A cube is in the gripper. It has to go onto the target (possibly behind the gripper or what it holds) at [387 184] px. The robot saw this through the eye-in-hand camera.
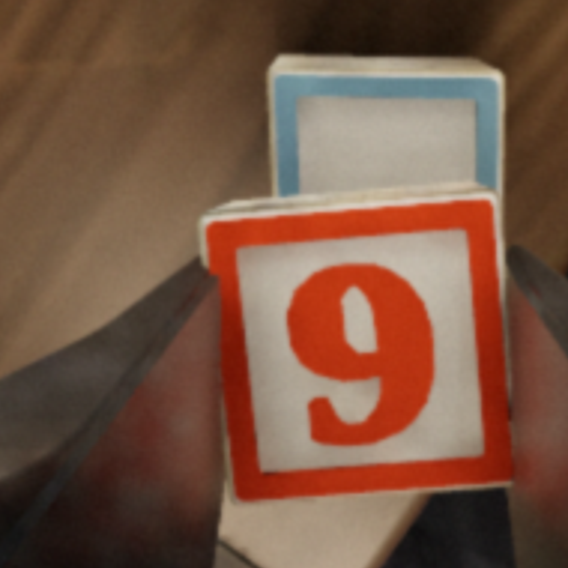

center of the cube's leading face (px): (364, 315)
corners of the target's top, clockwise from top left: (273, 74), (504, 74), (497, 289), (277, 288)
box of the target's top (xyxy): [273, 74, 504, 289]
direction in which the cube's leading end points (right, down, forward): [0.03, -0.16, 0.99]
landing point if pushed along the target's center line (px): (364, 283)
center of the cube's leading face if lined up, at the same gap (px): (389, 208)
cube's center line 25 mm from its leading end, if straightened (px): (363, 386)

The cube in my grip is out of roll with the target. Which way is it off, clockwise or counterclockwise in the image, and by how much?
Counterclockwise, by 5°.

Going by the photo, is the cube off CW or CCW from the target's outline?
It's off 5° CCW.

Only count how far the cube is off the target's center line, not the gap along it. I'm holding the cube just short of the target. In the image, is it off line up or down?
down

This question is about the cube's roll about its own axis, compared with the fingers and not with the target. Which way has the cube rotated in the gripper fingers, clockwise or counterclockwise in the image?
Counterclockwise

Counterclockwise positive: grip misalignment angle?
+5°

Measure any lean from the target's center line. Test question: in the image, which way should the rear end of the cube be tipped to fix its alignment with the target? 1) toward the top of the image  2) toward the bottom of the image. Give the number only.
2

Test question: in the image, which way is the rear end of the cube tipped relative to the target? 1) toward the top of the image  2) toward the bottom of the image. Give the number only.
1

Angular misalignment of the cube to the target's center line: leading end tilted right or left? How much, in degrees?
right, 1 degree

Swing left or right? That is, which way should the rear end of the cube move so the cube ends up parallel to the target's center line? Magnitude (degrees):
right, 1 degree
